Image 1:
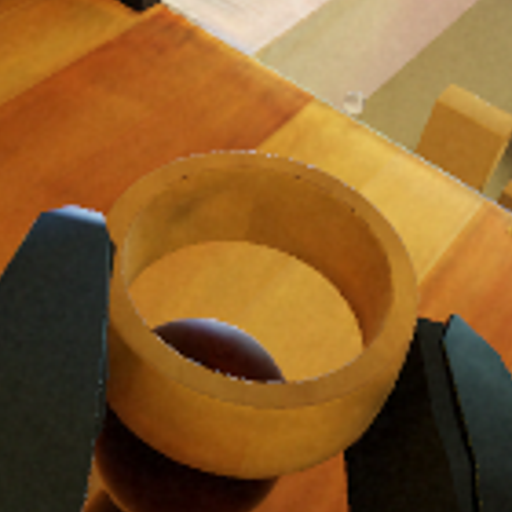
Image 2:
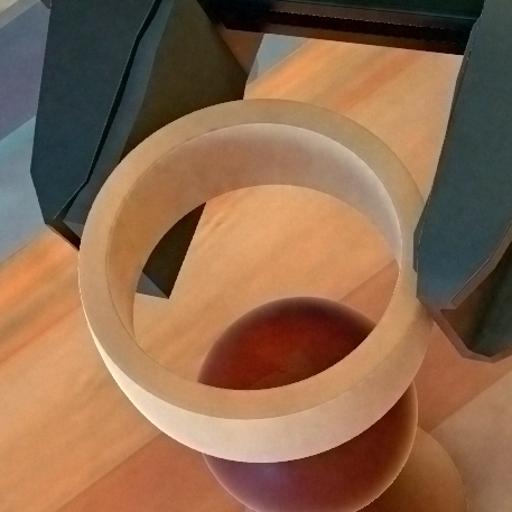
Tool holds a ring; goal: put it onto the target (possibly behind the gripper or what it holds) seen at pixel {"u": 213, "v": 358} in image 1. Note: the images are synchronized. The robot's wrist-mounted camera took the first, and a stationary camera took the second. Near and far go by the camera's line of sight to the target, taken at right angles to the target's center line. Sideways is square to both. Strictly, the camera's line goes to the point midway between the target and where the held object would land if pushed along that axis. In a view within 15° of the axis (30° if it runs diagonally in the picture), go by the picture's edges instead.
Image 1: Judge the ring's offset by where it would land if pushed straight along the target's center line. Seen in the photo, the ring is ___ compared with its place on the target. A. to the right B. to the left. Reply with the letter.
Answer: A

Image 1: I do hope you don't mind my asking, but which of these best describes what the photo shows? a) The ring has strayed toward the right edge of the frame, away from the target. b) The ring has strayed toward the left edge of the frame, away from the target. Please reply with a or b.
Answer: a

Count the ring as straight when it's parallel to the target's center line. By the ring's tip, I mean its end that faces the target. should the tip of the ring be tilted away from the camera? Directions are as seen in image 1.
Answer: no

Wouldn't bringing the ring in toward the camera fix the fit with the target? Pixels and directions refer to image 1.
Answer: No

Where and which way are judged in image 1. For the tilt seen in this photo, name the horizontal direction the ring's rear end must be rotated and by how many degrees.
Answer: Right, 3°
